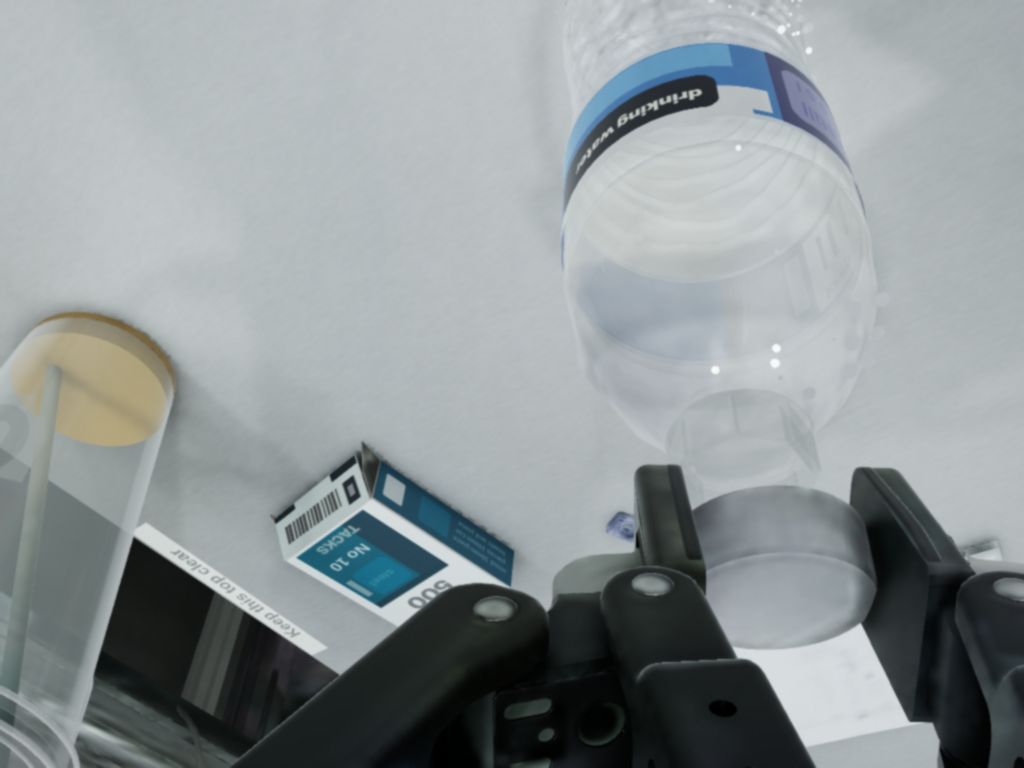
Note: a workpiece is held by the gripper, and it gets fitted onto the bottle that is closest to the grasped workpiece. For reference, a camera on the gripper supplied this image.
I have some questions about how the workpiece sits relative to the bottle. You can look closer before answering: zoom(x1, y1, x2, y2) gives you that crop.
zoom(570, 300, 930, 660)
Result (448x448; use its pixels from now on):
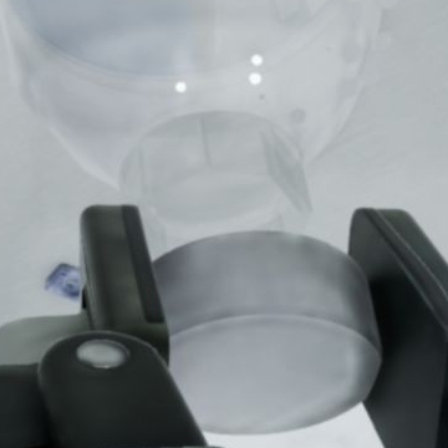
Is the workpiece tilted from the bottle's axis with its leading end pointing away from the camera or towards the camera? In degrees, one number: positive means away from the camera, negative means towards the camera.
-7
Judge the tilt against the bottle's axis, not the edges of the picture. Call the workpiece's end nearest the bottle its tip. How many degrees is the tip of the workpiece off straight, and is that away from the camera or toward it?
7°, toward the camera
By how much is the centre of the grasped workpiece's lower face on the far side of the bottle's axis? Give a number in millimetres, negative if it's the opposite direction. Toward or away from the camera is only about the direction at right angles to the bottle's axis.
0.6
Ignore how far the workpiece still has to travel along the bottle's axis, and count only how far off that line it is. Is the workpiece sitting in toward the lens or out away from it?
out
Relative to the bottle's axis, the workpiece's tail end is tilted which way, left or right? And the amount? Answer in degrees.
1° left
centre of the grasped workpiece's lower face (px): (244, 295)
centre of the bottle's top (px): (217, 225)
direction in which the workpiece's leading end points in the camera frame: [0.04, -0.75, 0.65]
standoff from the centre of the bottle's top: 11.6 mm
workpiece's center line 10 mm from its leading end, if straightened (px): (255, 361)
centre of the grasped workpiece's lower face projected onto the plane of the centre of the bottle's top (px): (233, 226)
